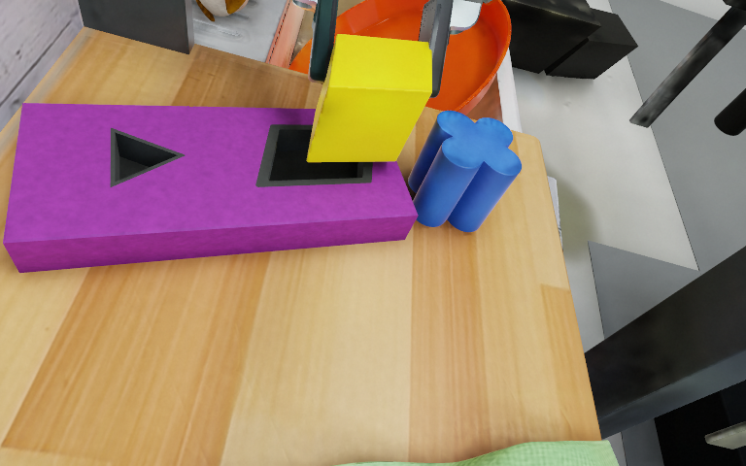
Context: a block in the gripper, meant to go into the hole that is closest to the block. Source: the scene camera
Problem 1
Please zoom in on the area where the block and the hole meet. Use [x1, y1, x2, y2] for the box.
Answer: [230, 0, 500, 270]
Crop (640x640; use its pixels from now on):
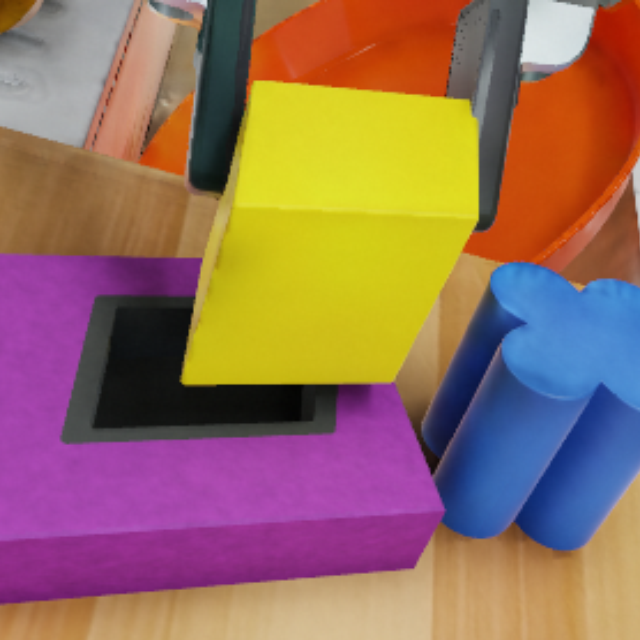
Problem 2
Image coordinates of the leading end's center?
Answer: (296, 324)
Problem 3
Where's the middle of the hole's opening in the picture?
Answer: (214, 363)
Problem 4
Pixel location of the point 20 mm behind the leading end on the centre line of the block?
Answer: (328, 243)
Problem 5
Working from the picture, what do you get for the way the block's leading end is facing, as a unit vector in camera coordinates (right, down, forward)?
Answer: [-0.29, 0.52, 0.80]
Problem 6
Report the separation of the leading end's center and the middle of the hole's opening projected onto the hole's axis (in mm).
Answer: 8
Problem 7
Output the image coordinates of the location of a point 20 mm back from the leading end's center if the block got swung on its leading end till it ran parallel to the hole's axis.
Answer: (324, 237)
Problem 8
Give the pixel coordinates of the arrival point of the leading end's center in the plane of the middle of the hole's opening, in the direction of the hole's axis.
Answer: (285, 357)
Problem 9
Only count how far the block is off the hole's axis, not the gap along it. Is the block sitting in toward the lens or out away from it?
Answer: out
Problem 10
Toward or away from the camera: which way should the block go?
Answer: Toward the camera
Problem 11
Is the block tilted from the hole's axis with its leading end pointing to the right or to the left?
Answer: left
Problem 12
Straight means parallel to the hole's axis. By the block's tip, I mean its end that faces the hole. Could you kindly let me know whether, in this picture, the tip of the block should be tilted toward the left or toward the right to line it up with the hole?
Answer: The tip should be tilted toward the right.
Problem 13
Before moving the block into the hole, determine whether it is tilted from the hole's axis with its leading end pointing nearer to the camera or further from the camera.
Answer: further
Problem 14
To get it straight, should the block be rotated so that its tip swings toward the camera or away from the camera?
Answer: Toward the camera
